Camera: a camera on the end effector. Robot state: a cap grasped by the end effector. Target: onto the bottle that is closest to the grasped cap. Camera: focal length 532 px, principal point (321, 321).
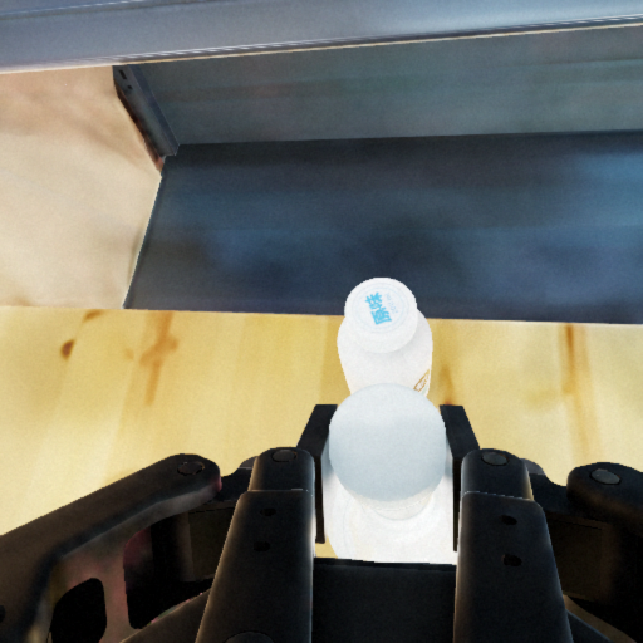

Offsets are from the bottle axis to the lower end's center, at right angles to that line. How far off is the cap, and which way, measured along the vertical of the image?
2 mm toward the top

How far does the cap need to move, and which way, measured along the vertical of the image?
2 mm toward the bottom

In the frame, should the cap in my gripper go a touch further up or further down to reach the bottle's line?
down

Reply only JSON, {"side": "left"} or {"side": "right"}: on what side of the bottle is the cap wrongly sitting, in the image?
{"side": "left"}

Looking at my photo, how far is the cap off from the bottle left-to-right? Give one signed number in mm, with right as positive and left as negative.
-1 mm
